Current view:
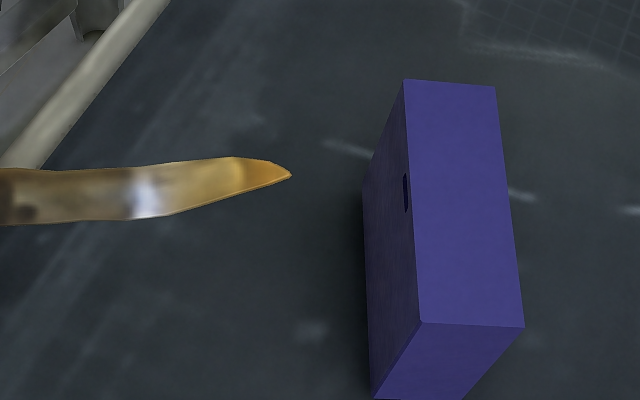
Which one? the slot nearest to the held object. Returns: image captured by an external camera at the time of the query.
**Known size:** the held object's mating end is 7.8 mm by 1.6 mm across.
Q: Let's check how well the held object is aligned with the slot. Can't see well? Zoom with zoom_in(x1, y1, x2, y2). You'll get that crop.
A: zoom_in(130, 0, 510, 380)
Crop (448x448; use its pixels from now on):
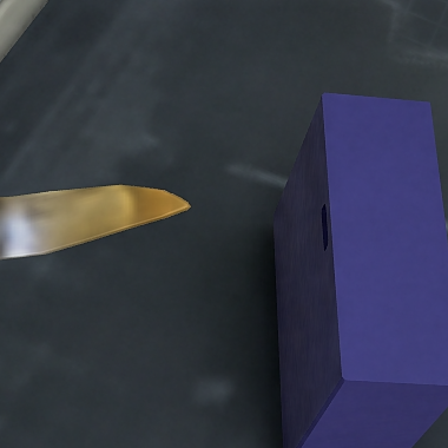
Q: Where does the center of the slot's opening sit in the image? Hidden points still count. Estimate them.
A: (324, 226)
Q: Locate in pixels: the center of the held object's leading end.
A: (190, 204)
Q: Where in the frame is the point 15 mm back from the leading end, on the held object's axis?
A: (109, 209)
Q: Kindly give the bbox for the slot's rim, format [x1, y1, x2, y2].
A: [321, 203, 328, 250]
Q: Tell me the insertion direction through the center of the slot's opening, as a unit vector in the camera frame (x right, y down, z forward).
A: [0.99, 0.07, 0.16]
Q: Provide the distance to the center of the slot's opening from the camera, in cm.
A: 23.6 cm
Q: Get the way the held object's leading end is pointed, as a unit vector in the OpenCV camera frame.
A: [1.00, -0.07, 0.04]
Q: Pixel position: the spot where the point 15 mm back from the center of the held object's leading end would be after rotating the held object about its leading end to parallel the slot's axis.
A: (110, 198)
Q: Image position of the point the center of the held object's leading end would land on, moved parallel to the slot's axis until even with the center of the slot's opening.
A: (336, 215)
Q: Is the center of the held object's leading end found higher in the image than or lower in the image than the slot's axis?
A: higher
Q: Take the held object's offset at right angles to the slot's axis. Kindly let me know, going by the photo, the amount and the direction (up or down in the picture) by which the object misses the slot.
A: Up, 2 mm
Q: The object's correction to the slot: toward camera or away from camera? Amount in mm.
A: Away from camera, 8 mm.
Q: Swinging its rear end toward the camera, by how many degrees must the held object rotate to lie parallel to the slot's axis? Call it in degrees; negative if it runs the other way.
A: 6.7
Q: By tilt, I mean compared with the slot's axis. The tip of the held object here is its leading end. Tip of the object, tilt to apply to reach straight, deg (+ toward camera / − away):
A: -6.7°
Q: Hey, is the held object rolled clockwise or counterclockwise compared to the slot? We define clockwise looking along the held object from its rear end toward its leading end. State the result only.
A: clockwise
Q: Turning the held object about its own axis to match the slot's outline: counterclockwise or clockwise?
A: counterclockwise
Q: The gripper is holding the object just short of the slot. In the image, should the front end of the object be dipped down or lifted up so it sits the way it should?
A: down
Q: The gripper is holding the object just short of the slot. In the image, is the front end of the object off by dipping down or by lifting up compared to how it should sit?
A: up
